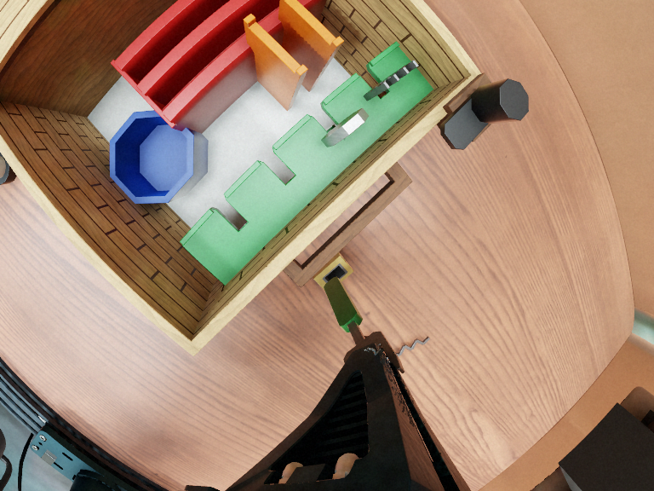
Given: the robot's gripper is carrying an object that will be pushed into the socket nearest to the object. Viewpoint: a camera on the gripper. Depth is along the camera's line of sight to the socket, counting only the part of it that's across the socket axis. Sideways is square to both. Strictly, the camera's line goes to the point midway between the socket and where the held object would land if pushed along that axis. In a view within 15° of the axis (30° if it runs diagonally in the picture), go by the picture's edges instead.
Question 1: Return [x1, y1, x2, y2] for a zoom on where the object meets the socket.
[270, 230, 370, 330]
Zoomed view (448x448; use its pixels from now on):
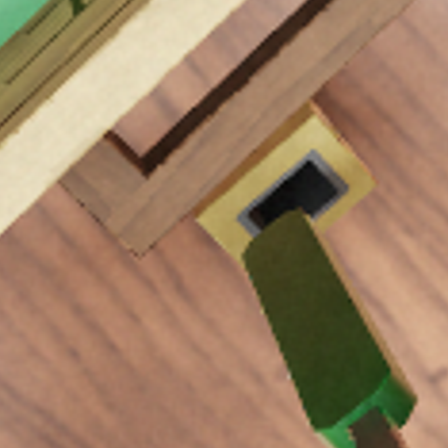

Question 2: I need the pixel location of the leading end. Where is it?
(279, 239)

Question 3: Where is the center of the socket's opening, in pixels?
(293, 203)

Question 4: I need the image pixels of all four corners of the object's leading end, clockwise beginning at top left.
(242, 246), (292, 205), (315, 232), (266, 272)

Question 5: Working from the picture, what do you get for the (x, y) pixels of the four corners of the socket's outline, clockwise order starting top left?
(245, 214), (309, 158), (340, 192), (276, 247)

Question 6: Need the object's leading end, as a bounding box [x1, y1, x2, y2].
[242, 205, 315, 272]

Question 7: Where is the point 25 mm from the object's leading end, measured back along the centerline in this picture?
(310, 302)

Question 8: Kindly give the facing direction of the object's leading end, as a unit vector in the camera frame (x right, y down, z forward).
[-0.16, -0.24, 0.96]

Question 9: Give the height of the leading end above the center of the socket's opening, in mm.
15

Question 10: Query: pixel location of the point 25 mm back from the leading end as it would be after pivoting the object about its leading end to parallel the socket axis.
(312, 302)

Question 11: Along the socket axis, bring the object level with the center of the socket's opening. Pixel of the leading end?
(261, 206)

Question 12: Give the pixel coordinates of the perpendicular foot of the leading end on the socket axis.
(312, 235)

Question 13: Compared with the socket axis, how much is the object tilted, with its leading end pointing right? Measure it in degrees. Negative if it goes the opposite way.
1

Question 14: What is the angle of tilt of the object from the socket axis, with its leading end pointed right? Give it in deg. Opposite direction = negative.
1

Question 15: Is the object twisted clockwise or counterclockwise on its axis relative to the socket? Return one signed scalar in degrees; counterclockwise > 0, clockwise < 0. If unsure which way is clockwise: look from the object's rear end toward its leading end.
-2
